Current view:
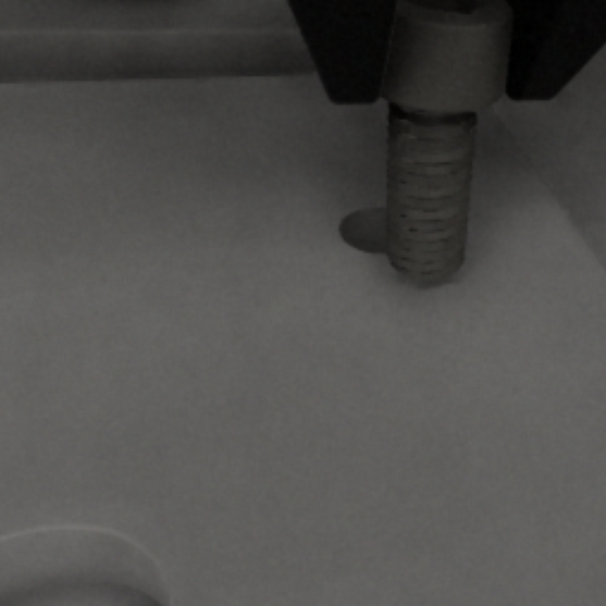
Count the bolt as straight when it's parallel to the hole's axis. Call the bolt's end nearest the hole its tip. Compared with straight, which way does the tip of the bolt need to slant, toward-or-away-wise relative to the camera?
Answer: Away from the camera

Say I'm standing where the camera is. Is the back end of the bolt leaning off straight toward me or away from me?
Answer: Away

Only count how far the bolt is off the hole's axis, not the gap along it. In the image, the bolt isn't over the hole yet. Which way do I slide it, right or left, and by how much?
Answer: Left, 5 mm

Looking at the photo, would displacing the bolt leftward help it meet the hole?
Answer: Yes

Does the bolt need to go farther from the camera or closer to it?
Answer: Farther from the camera, by 8 mm.

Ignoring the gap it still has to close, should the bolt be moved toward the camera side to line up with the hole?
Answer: No

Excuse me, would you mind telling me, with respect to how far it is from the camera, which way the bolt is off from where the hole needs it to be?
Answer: Too near the camera
